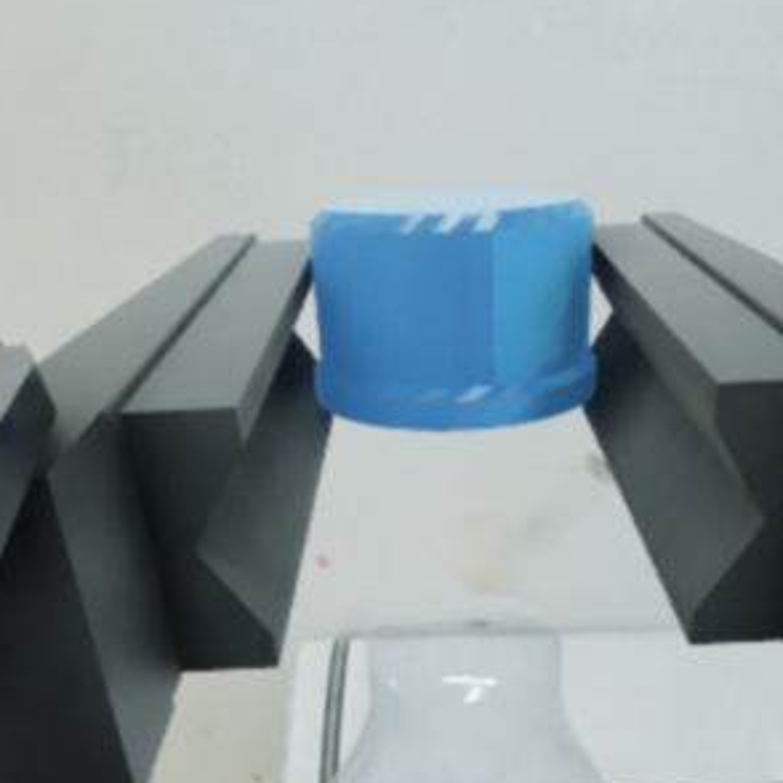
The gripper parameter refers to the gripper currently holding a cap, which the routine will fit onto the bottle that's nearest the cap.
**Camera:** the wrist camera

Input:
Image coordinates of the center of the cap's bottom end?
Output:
(455, 386)

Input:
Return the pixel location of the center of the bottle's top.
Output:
(463, 640)

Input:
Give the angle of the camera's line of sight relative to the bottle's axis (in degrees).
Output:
57 degrees

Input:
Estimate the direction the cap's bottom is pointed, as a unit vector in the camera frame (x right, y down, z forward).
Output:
[0.04, 0.91, 0.41]

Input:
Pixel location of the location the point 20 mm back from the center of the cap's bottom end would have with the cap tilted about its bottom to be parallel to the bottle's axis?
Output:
(450, 208)

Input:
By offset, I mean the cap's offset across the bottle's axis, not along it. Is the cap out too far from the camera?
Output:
Yes

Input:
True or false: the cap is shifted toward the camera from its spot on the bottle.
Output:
False

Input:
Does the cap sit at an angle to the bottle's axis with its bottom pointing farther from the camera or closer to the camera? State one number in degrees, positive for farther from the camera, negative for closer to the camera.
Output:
0
